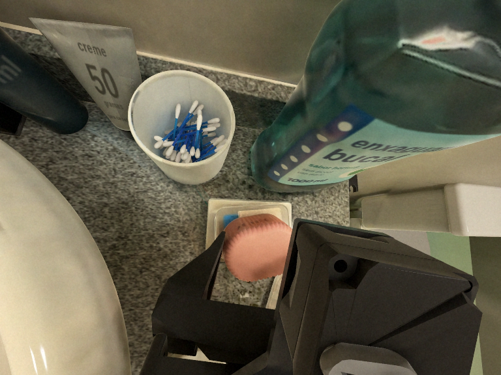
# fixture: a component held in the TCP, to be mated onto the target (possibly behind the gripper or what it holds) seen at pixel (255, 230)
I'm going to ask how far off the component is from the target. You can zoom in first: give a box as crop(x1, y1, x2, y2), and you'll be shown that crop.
crop(180, 160, 340, 320)
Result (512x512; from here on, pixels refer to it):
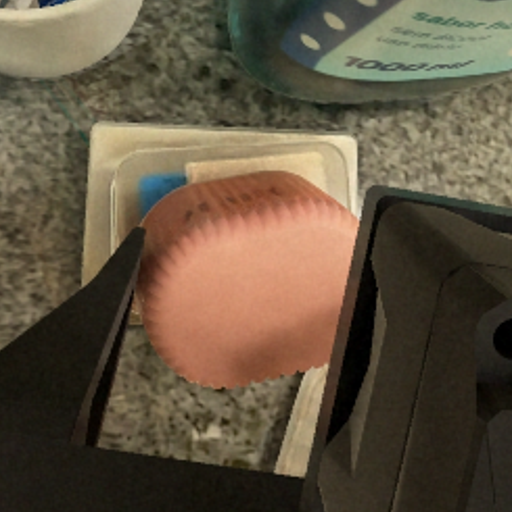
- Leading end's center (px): [237, 253]
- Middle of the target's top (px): [240, 224]
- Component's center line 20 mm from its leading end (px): [254, 271]
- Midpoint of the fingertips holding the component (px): [259, 264]
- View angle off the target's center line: 13.2°
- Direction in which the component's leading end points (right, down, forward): [-0.22, 0.00, 0.98]
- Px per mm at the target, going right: 3.0
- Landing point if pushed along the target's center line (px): [234, 251]
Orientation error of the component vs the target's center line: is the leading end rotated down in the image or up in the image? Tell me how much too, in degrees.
Up, 9.2°
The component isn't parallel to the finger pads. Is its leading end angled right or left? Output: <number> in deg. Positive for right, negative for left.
-9.2
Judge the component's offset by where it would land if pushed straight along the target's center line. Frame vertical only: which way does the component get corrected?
Toward the top
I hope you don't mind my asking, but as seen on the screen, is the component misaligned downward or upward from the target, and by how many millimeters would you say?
Downward, 9 mm
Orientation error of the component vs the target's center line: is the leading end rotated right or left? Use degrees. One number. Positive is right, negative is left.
-1.3
